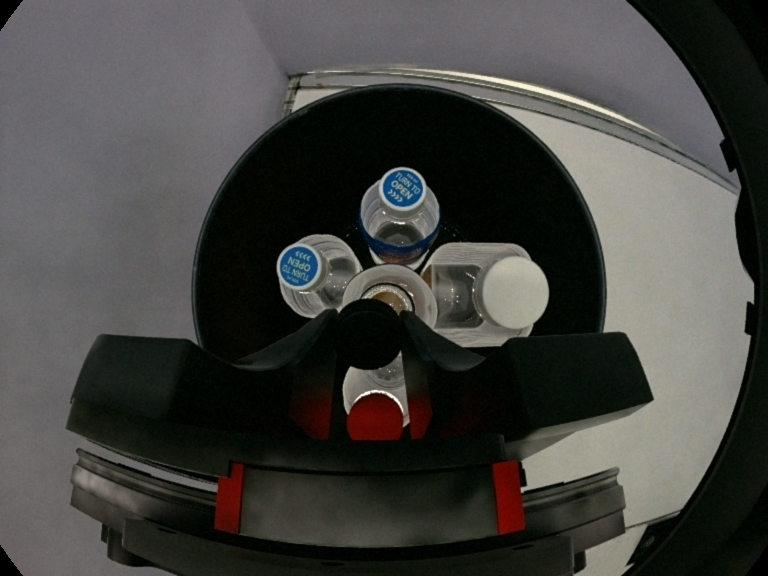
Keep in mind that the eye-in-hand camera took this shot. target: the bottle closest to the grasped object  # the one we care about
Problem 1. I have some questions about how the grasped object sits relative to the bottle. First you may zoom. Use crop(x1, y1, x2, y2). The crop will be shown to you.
crop(320, 260, 440, 380)
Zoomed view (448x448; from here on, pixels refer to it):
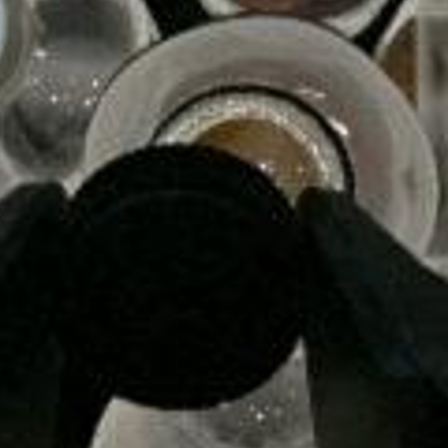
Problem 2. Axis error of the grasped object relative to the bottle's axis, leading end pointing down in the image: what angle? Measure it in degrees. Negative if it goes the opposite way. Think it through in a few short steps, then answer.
Leading end at (179, 259)
10 mm back along its center line: (177, 300)
If it were straight, that would be at (169, 267)
The difference has a component of 33.7 px down in the image
At about 8.92 px/mm, that's 33.7 / 8.92 = 3.8 mm
Its back end leans asin(3.8 / 10) = 22° that way, so its leading end points up in the image
Answer: -22
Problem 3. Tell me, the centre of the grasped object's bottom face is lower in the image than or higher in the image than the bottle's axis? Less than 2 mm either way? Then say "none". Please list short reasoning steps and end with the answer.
Leading end at (179, 259), bottle at (239, 197)
Gap along the axis ≈ 13.4 mm
Pushed straight on, it lands at (190, 249)
Its miss has a component of 52.4 px down in the image
Scale that way ≈ 7.67 px/mm
Offset = 52.4 / 7.67 = 6.8 mm
Answer: lower
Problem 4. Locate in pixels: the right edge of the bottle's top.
(335, 197)
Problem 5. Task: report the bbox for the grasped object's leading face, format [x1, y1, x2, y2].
[53, 141, 305, 365]
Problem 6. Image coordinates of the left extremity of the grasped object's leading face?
(53, 262)
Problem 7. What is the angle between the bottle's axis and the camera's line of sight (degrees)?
4°
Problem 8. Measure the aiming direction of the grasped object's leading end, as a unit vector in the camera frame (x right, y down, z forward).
[-0.03, -0.34, 0.94]
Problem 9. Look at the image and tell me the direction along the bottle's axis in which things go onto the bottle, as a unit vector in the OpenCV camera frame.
[0.06, 0.04, 1.00]
